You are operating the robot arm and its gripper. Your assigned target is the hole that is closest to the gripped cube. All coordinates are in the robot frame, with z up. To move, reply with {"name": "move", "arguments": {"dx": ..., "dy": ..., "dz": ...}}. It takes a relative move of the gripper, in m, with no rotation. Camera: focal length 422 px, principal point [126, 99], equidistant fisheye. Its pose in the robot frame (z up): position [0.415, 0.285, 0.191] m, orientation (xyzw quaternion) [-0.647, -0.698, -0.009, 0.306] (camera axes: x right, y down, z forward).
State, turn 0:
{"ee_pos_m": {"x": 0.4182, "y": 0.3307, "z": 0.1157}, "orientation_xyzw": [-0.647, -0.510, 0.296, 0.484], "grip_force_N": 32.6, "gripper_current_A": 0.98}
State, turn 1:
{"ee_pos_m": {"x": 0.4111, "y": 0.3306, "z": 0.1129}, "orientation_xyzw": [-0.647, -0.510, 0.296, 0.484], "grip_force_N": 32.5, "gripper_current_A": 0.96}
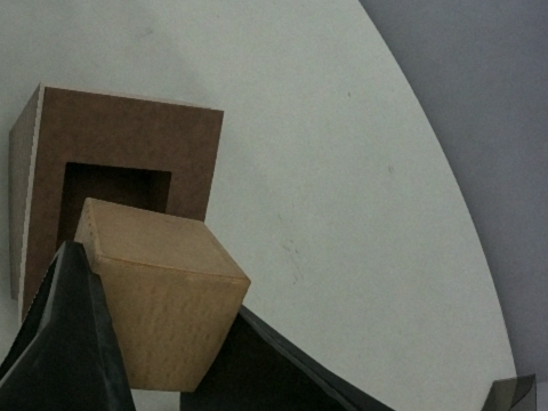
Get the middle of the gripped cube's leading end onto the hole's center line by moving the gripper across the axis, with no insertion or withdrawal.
{"name": "move", "arguments": {"dx": -0.0032, "dy": -0.0001, "dz": 0.0018}}
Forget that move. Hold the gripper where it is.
{"name": "move", "arguments": {"dx": 0.0000, "dy": 0.0000, "dz": 0.0000}}
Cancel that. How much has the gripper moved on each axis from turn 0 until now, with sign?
{"x": -0.0071, "y": -0.0001, "z": -0.0028}
